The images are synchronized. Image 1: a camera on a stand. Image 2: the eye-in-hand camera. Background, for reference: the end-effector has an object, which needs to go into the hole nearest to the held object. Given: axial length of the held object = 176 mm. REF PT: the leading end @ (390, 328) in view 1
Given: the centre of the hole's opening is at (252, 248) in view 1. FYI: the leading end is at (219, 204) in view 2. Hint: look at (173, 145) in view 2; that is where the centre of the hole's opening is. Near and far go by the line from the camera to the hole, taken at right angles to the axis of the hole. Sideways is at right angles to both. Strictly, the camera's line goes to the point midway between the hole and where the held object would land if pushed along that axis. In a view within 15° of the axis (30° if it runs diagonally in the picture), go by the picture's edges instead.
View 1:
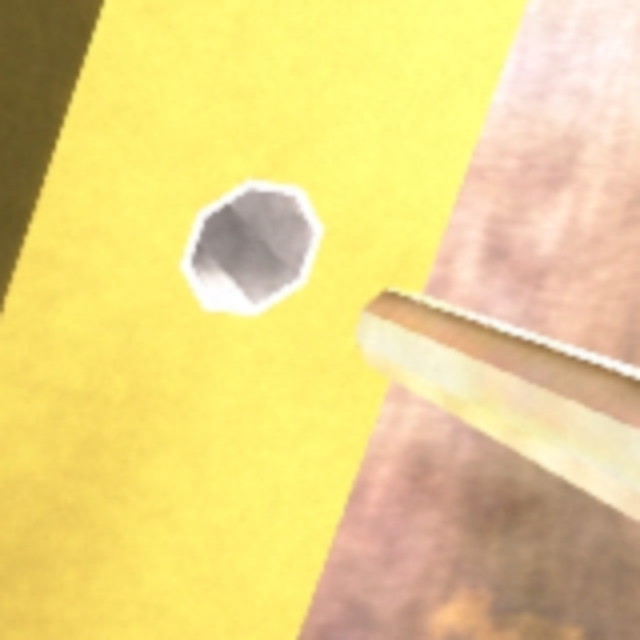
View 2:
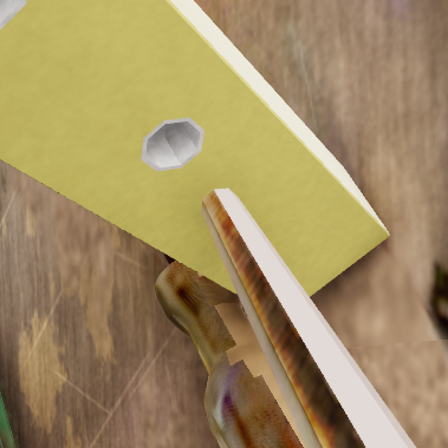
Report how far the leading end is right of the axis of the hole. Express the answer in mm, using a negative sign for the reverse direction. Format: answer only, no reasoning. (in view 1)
3.3

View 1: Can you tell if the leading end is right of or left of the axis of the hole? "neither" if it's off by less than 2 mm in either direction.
right

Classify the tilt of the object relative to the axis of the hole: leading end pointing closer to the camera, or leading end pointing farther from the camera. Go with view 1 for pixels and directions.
farther

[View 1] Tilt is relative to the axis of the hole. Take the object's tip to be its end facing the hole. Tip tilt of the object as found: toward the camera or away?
As found, the tip is tilted 4° away from the camera.

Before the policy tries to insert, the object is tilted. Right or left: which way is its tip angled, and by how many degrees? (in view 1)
Left, 13 degrees
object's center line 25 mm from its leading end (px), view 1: (594, 421)
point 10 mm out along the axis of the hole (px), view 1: (308, 309)
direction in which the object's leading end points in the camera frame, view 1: [-0.58, -0.20, 0.79]
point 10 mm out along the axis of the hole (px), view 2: (197, 187)
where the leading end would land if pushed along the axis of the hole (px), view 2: (175, 128)
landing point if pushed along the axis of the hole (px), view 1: (291, 223)

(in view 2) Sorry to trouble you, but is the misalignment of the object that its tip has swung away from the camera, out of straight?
Yes

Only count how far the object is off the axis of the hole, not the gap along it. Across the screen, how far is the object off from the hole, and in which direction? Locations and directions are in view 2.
1.7 mm to the right

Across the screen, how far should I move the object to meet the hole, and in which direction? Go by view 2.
1.7 mm to the left
